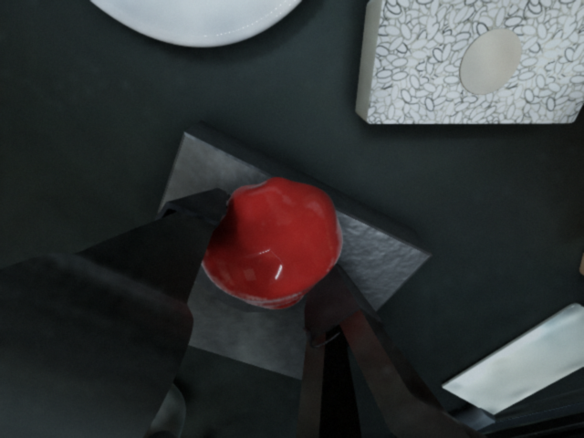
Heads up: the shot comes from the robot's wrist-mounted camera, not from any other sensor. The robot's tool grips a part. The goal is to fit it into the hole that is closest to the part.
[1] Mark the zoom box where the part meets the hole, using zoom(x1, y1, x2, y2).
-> zoom(130, 30, 460, 360)
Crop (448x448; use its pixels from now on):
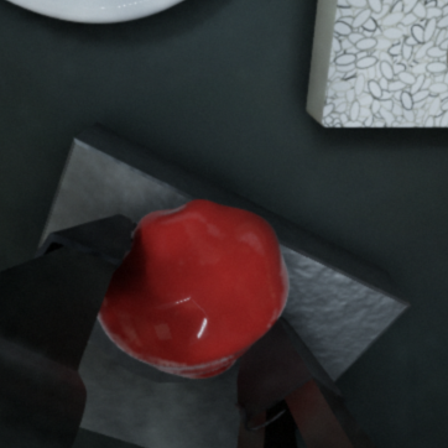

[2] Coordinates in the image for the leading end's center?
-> (195, 287)

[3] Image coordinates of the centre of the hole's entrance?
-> (161, 324)

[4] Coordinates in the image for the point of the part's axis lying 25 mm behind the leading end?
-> (200, 347)

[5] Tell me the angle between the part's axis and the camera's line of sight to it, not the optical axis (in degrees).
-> 34.1°

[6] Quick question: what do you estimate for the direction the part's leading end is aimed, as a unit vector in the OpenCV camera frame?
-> [-0.10, -0.49, 0.87]

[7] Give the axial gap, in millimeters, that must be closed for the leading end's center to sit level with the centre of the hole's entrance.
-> 8.5 mm

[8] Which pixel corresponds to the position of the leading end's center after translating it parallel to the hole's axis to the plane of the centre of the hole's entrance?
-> (197, 271)

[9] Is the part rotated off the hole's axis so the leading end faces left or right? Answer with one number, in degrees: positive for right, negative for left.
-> -5.8

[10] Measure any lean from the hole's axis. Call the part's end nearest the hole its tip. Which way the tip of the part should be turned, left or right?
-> It should be turned to the right.

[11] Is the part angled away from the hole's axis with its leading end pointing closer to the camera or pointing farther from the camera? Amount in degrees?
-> Farther, 2.1°

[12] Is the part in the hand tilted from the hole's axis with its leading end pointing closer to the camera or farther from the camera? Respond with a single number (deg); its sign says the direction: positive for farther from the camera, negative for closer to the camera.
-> 2.1

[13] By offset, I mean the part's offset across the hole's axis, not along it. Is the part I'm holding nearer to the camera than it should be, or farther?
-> It's nearer than it should be.

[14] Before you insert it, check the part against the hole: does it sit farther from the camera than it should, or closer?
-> Closer

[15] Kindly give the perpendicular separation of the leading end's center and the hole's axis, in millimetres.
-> 24.9 mm
